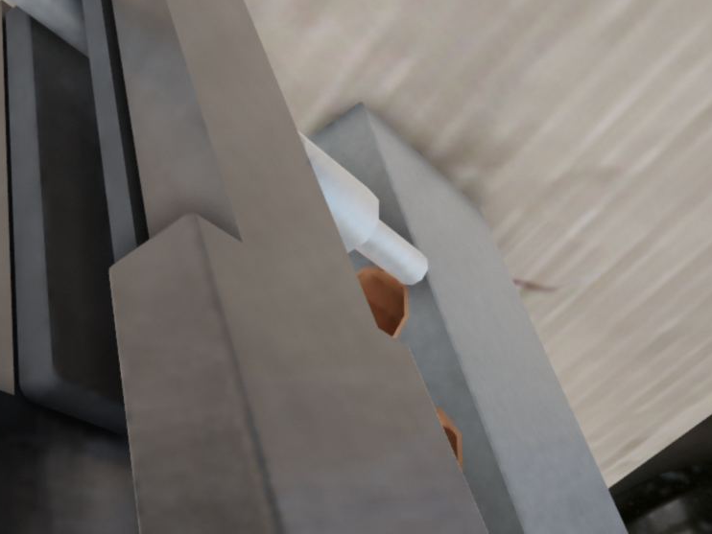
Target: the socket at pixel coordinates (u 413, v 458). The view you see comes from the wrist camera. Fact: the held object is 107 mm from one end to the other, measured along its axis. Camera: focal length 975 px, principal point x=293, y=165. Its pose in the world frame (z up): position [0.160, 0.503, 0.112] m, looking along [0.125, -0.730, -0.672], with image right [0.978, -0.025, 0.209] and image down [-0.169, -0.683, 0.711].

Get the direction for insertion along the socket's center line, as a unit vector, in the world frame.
[0.59, -0.81, 0.00]
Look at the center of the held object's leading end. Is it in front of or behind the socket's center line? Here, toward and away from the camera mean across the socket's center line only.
behind
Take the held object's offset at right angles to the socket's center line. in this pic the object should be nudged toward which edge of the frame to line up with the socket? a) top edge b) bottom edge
b
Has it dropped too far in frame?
No
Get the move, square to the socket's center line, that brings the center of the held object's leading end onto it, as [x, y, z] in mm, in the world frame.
[-9.1, -6.6, 20.2]
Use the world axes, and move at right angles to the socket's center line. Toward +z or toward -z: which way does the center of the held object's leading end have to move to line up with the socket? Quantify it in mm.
+z, 20 mm
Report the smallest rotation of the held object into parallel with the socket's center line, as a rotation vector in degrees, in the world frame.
[0, 0, 0]
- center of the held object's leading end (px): x=412, y=268
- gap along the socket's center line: 7 mm
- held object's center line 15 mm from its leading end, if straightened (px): x=349, y=221
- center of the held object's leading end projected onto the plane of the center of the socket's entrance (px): x=438, y=287
